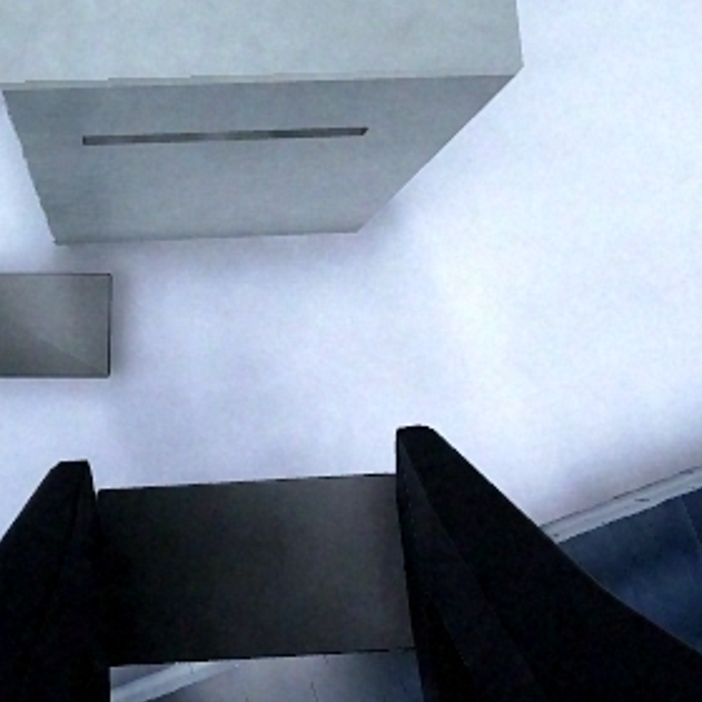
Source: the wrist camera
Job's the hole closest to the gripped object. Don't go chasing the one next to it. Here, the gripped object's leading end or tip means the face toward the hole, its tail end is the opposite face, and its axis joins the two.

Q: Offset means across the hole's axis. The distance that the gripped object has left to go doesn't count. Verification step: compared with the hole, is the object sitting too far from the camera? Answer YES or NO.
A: NO
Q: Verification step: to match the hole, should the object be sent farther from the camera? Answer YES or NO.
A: YES
